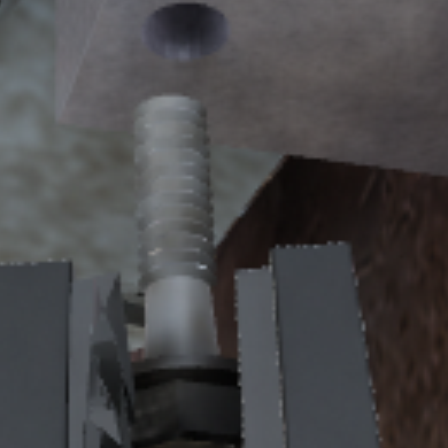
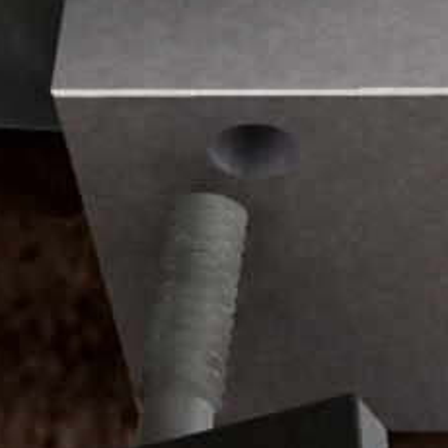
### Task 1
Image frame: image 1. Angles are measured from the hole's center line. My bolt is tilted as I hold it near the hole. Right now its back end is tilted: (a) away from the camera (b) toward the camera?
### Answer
a
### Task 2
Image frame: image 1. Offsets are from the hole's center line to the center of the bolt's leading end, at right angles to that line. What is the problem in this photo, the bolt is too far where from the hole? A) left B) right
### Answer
A
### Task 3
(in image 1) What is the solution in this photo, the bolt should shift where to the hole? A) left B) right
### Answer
B
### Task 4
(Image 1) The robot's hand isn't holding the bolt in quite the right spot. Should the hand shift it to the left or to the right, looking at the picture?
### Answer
It should shift it to the right.
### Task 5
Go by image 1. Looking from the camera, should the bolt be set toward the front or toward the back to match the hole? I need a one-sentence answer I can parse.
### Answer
It should be set toward the front.
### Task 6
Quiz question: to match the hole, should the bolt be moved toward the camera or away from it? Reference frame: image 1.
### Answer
Toward it
